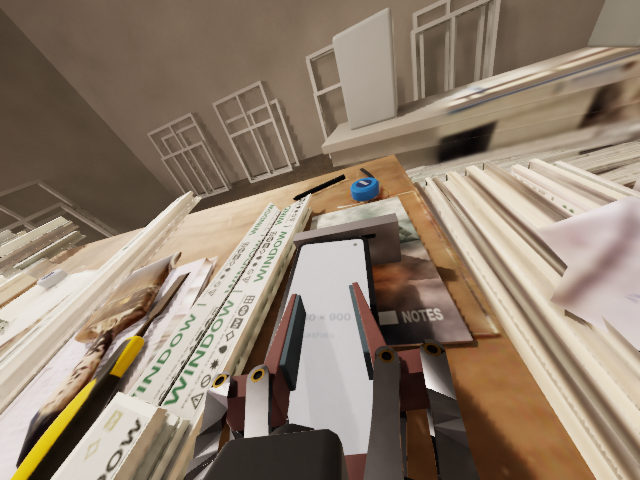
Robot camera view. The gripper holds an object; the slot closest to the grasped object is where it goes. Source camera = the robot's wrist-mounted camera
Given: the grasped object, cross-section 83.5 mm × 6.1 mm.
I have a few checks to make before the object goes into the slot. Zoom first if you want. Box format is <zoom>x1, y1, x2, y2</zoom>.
<zoom>150, 160, 470, 480</zoom>
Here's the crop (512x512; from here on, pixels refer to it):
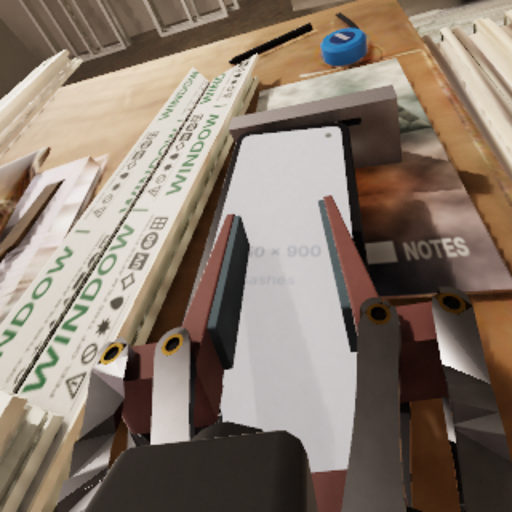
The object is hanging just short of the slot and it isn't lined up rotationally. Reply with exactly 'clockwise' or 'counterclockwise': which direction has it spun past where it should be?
clockwise
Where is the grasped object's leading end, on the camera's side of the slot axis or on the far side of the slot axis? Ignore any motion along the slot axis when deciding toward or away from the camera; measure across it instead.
camera's side
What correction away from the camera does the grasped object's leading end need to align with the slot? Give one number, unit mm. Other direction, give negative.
+6.2
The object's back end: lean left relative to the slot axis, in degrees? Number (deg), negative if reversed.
+0.8
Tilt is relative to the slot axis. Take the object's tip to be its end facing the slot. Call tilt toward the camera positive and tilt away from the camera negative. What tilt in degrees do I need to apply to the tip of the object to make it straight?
+2.3°
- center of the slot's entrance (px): (306, 130)
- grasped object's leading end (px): (291, 128)
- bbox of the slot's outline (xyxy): [254, 116, 362, 142]
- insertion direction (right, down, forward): [0.09, -0.66, 0.74]
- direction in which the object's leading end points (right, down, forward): [0.11, -0.63, 0.77]
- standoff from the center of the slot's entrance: 5.7 mm
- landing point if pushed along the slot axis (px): (291, 123)
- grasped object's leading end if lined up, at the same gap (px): (306, 135)
